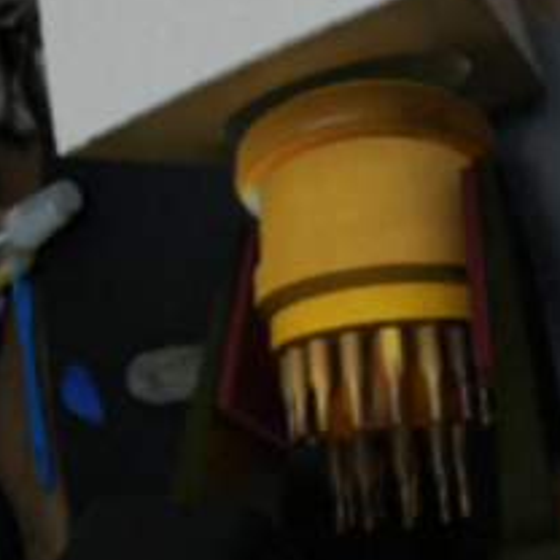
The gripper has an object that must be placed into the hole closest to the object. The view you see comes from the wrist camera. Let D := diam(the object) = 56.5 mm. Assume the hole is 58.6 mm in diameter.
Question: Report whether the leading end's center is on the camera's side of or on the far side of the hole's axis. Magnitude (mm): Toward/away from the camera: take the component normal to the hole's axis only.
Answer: Can't tell exactly from this view: somewhere between 6.0 mm to the camera's side and 5.0 mm to the far side. A closer look or another angle would help.
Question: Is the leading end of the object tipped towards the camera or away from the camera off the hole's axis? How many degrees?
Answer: 21 deg away
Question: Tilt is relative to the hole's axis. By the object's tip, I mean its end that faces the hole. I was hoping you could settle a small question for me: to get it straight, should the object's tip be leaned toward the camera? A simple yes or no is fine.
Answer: Yes
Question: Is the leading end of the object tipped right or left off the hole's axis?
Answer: right
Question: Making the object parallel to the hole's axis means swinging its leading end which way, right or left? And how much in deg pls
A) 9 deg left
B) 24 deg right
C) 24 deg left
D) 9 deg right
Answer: A
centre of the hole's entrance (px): (345, 105)
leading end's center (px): (364, 151)
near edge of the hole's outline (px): (334, 67)
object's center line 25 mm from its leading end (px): (375, 257)
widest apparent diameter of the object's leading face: 249 px
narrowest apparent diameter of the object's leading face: 129 px
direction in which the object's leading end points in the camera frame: [-0.10, -0.87, 0.48]
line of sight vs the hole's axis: 76 deg
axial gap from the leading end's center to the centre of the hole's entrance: 11.5 mm
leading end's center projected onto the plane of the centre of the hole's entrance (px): (350, 103)
